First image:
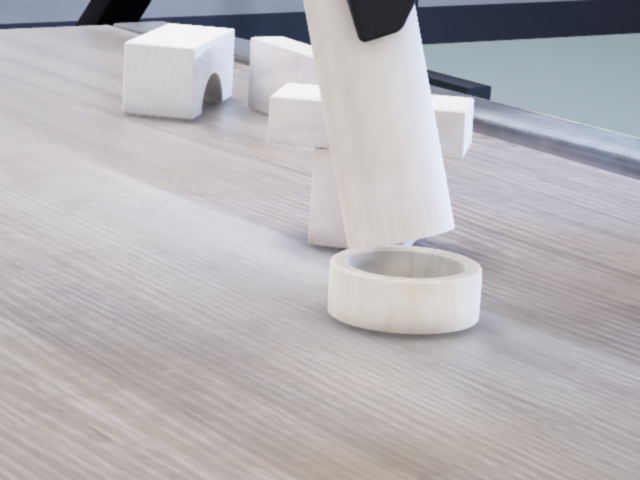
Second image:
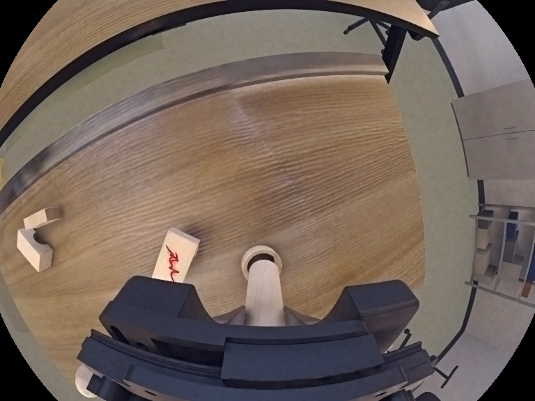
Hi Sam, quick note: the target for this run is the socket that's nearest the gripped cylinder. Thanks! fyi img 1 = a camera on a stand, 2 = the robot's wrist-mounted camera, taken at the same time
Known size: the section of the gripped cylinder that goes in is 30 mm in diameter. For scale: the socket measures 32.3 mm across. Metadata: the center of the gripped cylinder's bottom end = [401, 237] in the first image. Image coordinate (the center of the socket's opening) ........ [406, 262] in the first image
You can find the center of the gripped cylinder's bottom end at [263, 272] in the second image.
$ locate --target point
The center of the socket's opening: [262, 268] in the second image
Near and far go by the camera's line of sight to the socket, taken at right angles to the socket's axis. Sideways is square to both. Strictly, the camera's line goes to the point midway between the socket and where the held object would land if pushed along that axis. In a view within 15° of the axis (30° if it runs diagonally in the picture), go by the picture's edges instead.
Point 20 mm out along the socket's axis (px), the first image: [410, 191]

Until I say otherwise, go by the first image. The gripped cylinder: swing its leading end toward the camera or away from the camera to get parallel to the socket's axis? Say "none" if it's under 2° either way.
Away

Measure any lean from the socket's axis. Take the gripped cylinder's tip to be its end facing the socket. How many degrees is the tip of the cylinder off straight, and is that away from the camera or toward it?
8°, toward the camera
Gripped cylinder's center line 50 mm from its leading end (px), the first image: [368, 59]
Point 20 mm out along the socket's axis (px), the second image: [266, 275]
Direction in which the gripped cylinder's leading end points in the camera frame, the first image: [0.18, 0.98, 0.09]
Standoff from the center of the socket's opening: 7 mm
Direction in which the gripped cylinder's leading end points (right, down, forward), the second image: [-0.02, -0.23, 0.97]
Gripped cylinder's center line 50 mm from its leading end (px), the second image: [264, 305]

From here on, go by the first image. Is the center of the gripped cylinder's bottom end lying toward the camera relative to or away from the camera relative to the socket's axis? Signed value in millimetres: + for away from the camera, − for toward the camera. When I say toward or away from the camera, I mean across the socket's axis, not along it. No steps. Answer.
0
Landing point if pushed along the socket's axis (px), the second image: [262, 269]
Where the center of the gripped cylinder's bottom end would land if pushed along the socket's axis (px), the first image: [399, 262]

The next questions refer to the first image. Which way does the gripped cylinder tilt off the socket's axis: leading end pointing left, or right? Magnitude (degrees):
Right, 14°

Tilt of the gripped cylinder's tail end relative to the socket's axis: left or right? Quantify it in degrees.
Left, 14°
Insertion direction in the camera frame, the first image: [-0.05, 0.97, 0.23]

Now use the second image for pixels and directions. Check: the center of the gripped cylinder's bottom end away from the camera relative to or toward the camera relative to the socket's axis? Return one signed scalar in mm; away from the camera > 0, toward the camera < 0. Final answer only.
2

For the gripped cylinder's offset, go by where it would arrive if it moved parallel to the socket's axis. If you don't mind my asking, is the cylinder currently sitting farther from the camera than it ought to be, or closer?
farther
